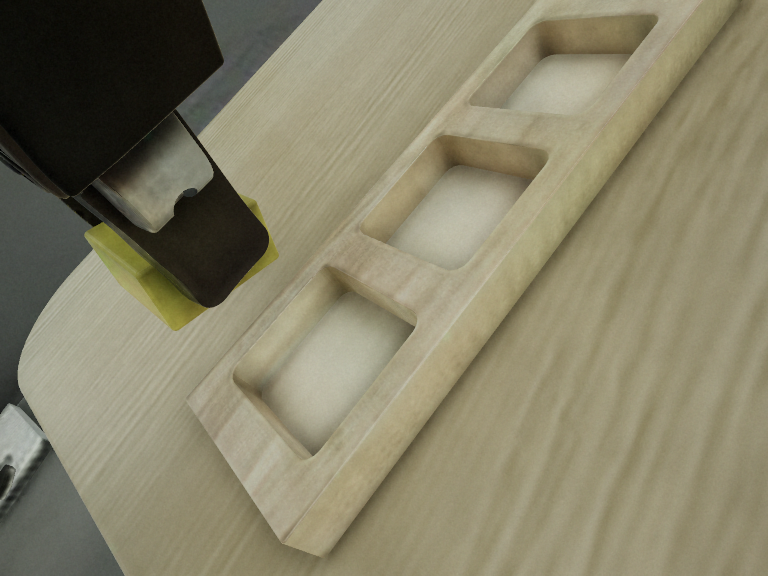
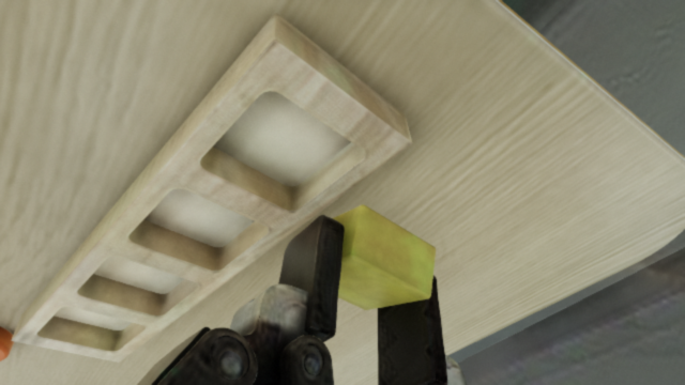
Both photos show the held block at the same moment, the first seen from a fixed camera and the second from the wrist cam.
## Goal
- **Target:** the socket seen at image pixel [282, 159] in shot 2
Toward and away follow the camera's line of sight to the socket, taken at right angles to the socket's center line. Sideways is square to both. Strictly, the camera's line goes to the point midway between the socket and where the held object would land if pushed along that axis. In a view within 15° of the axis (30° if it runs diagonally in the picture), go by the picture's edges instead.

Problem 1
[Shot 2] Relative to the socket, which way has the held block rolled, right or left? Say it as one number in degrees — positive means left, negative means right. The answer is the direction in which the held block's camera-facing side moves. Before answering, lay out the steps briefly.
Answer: Across its leading end, its midline runs from [331, 216] to [403, 257]
Matched to the socket, that would run from [334, 215] to [400, 257]
So it's rolled about 6° left
So: 6

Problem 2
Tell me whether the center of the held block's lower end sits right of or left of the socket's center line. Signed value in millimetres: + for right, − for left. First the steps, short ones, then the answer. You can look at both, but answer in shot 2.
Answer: Leading end at [369, 237], socket at [282, 159]
Gap along the axis ≈ 18.2 mm
Pushed straight in, it lands at [363, 195]
Its miss has a component of 77.8 px right
Scale that way ≈ 3.0 px/mm
Offset = 77.8 / 3.0 = 25.9 mm
So: 25.9

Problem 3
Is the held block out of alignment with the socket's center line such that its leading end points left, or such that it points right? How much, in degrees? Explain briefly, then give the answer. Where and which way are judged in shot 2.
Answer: Leading end at [369, 237]
10 mm back along its center line: [363, 266]
If it were straight, that would be at [373, 264]
The difference has a component of 9.0 px left
At about 3.2 px/mm, that's 9.0 / 3.2 = 2.8 mm
Its tail end leans asin(2.8 / 10) = 16° that way, so its leading end points right
So: Right, 16 deg

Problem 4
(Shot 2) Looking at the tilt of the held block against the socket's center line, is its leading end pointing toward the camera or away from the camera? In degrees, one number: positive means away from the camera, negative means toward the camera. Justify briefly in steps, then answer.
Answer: If it were straight, the held block would be seen about 55° from end-on
It's seen about 64° from end-on
Its tail end leans 64 - 55 = 9° away from the camera, so its leading end points toward the camera
So: -9

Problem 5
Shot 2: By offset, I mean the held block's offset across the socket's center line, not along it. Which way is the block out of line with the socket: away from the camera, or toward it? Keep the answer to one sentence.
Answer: It is out of line away from the camera.

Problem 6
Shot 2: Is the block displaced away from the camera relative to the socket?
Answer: Yes
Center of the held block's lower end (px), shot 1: [199, 272]
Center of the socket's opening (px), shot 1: [317, 348]
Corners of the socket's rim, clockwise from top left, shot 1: [326, 261], [426, 317], [305, 467], [226, 374]
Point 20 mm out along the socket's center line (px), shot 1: [263, 301]
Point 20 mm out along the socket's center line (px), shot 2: [281, 209]
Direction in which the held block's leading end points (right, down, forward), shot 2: [0.21, -0.83, 0.52]
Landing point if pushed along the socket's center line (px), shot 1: [246, 310]

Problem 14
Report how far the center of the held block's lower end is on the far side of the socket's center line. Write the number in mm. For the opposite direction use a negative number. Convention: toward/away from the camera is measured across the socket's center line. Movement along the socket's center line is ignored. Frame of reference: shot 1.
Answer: 32.6

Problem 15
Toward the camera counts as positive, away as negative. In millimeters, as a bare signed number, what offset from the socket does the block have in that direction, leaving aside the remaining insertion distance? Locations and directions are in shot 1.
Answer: -32.6
